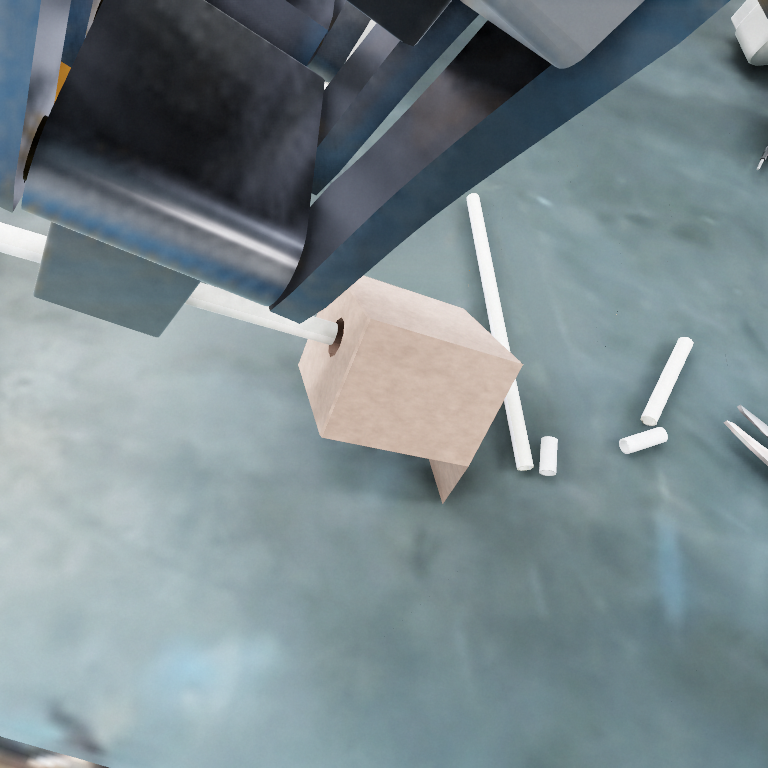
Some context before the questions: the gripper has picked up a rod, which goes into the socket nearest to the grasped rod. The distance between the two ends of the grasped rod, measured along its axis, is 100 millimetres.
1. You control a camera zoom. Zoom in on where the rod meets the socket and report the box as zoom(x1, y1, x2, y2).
zoom(200, 250, 370, 420)
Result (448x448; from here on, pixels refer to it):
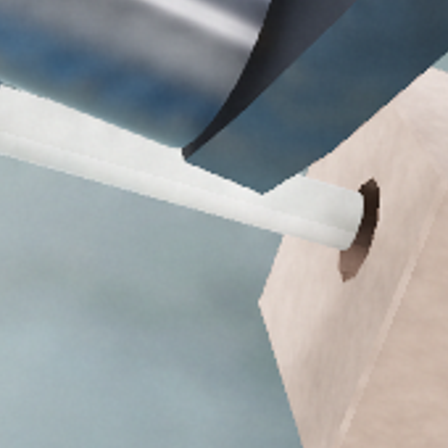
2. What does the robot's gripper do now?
It's lined up and straight, so slide it straight in.
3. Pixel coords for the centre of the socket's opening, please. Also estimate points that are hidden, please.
(358,230)
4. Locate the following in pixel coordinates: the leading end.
(351,221)
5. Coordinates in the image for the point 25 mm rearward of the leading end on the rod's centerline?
(71,140)
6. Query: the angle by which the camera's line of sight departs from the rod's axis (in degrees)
73°
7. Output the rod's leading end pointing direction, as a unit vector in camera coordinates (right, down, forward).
[0.89, 0.24, 0.39]
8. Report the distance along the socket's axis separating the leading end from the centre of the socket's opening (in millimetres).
1 mm
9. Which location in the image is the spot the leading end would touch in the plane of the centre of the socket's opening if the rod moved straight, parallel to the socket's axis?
(359,224)
